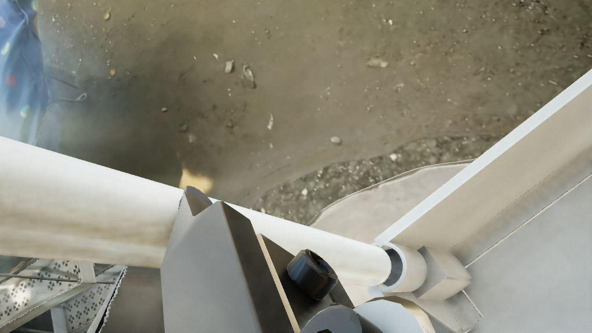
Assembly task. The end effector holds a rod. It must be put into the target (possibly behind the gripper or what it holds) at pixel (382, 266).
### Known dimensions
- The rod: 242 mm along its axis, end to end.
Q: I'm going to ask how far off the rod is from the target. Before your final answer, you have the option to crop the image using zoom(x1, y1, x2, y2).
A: zoom(310, 213, 430, 333)
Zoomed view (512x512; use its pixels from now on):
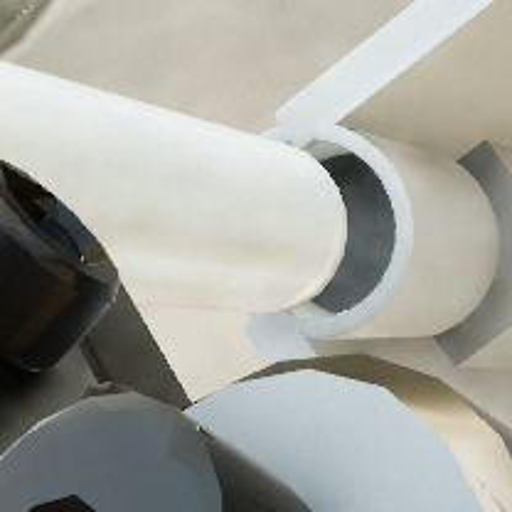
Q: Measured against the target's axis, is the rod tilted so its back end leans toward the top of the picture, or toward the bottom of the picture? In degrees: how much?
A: Up, 1°
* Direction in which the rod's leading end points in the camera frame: [0.43, 0.21, 0.88]
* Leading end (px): (265, 227)
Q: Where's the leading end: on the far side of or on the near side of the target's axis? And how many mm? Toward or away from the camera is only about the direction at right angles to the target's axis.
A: Far side, 2.1 mm
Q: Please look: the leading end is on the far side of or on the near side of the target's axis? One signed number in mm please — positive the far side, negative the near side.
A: 2.1
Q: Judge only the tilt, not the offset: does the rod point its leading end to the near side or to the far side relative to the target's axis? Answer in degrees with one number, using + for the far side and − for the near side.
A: 1
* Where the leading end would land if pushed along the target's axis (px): (284, 229)
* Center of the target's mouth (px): (308, 228)
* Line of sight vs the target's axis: 18°
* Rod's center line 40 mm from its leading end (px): (88, 194)
